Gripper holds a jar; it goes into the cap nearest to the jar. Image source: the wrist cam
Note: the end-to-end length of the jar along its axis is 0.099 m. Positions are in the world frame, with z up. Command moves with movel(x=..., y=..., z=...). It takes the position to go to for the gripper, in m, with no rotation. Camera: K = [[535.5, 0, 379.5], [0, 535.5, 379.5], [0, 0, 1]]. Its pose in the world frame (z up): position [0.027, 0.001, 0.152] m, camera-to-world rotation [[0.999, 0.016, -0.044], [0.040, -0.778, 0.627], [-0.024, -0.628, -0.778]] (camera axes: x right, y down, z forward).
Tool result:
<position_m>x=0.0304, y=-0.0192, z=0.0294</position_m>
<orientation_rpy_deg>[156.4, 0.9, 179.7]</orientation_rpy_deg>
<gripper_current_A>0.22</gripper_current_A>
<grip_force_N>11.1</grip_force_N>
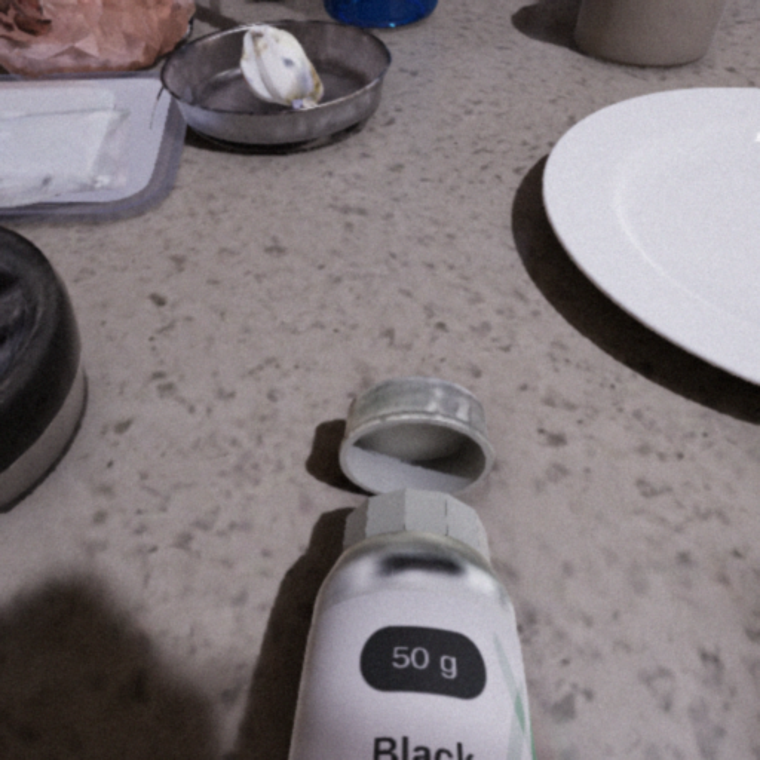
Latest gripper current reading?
0.22 A
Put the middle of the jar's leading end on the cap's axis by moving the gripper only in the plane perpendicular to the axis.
movel(x=0.0307, y=-0.0189, z=0.0345)
